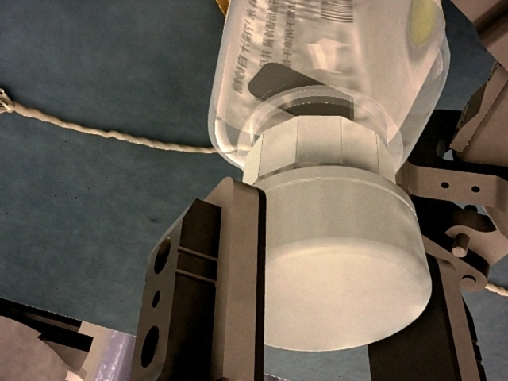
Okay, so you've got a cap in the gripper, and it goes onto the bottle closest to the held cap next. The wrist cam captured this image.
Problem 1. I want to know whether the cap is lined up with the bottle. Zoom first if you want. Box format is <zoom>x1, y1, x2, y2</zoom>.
<zoom>180, 71, 490, 381</zoom>
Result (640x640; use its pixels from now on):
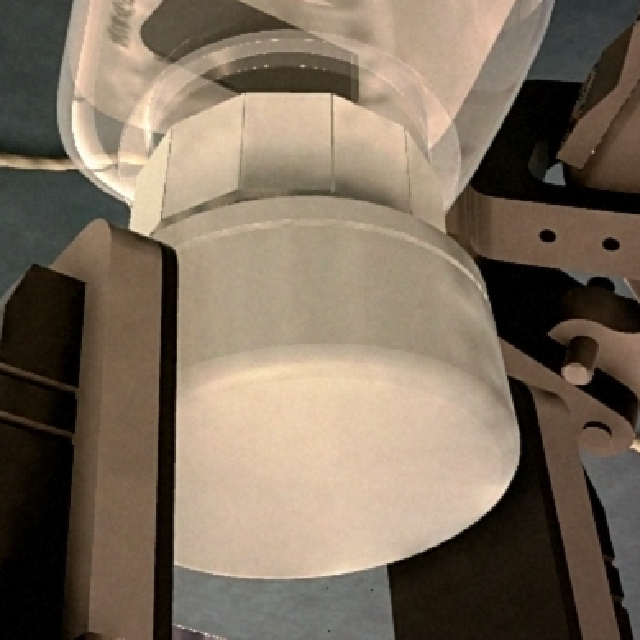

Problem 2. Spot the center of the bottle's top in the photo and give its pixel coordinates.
(284, 304)

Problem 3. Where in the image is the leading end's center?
(282, 329)

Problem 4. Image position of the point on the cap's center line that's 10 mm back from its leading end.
(292, 413)

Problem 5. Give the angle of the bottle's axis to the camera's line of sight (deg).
49°

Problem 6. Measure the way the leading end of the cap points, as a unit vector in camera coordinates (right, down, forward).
[-0.02, -0.76, 0.65]

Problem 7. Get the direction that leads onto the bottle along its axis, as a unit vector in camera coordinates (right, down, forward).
[0.10, -0.72, 0.68]

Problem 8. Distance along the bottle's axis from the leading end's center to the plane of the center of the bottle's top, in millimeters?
6.3 mm

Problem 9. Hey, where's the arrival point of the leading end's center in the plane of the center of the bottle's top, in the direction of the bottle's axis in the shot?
(284, 283)

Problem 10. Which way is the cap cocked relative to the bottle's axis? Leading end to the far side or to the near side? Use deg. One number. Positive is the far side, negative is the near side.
-4

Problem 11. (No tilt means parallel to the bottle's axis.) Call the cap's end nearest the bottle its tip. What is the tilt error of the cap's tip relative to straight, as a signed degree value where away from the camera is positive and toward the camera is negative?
-4°

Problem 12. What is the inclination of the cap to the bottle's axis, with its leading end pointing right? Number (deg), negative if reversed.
-6

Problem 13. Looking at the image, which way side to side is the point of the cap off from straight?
Left

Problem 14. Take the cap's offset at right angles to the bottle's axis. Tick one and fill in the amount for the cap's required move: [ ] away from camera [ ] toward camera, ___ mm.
Away from camera, 3.3 mm

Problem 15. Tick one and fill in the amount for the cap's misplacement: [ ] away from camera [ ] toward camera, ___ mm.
Toward camera, 3.3 mm
